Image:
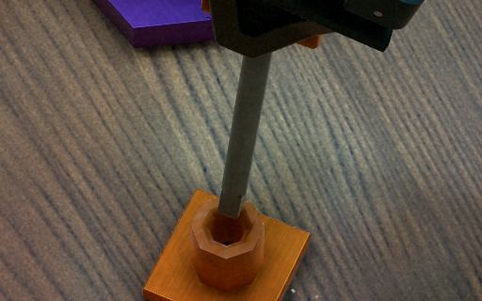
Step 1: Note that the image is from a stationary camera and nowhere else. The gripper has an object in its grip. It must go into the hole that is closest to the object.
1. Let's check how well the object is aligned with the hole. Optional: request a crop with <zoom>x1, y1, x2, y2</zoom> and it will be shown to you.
<zoom>150, 180, 270, 300</zoom>
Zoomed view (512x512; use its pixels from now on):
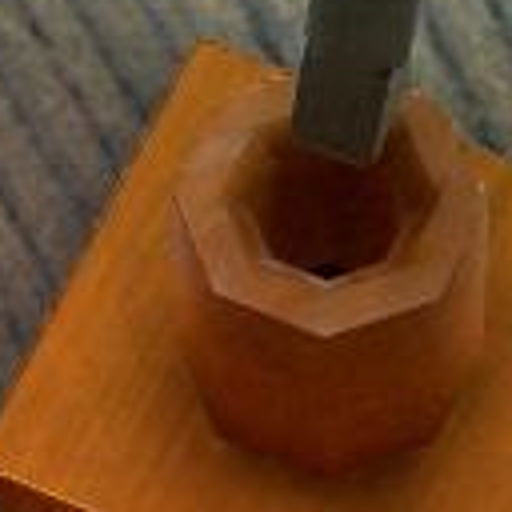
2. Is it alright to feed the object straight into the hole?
Not yet. Tilt the object's rear end 5.4° to the left and 4.6° nearer to the camera, pivoting on its leading end. Then slide it straight in.
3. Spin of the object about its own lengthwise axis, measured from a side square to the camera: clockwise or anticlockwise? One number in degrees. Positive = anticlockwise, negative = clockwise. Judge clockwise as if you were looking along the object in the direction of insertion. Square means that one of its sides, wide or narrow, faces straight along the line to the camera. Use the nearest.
-11.2
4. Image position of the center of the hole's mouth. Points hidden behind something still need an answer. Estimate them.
[329, 197]
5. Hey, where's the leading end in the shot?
[343, 132]
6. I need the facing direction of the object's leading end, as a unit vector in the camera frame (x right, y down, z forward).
[-0.10, 0.58, 0.81]
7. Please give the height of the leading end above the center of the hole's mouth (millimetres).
9.5
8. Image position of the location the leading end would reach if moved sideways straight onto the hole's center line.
[329, 144]
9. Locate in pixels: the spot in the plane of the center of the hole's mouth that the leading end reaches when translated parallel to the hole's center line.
[343, 184]
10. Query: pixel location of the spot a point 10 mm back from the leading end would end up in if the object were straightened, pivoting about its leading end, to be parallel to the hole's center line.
[343, 76]
